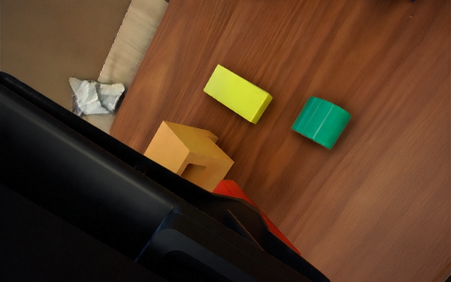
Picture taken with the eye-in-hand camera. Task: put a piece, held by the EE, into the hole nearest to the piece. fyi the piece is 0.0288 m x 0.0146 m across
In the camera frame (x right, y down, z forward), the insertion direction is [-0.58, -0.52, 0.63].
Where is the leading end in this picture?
(215, 194)
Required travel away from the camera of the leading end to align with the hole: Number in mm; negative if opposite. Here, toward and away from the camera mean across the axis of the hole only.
-8.3
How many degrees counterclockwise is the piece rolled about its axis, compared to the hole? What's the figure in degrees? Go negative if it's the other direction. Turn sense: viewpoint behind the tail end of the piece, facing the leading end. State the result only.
0.9
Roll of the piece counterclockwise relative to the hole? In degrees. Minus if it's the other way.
0.9
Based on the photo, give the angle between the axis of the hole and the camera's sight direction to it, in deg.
52.5
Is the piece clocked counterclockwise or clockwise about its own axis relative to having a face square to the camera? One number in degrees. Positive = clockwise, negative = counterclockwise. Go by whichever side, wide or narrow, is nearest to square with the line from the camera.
-29.0
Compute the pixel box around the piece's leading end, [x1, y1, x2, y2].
[197, 178, 233, 210]
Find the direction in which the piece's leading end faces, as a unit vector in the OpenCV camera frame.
[-0.60, -0.58, 0.55]
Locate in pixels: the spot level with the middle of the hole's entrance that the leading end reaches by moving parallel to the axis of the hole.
(202, 179)
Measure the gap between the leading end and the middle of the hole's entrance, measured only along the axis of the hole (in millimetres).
17.3
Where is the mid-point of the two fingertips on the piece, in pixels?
(233, 224)
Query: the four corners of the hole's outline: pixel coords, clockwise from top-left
(188, 162), (206, 166), (184, 200), (165, 200)
